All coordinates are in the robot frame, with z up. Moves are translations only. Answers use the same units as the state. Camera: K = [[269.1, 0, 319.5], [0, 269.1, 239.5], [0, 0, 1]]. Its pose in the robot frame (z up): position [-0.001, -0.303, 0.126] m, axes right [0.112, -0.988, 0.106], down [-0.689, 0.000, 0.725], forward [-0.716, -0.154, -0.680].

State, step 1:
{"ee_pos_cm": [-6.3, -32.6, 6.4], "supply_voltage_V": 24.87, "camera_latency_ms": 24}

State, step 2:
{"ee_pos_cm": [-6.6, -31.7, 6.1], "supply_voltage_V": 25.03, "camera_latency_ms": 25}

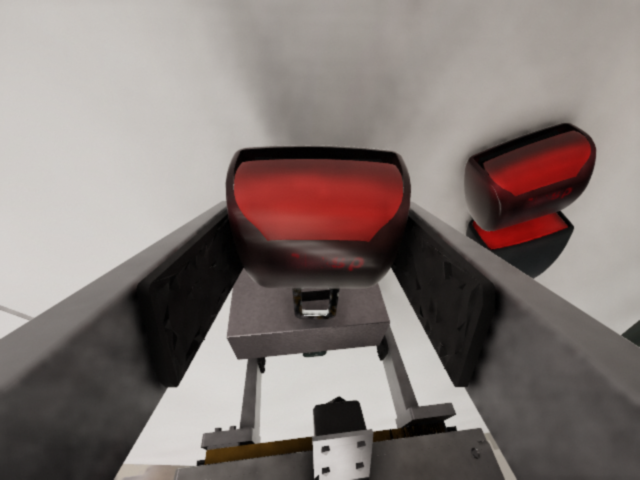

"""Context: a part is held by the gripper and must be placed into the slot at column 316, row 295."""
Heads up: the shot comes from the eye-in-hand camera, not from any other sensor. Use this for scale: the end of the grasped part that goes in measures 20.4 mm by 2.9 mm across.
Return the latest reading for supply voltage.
25.03 V
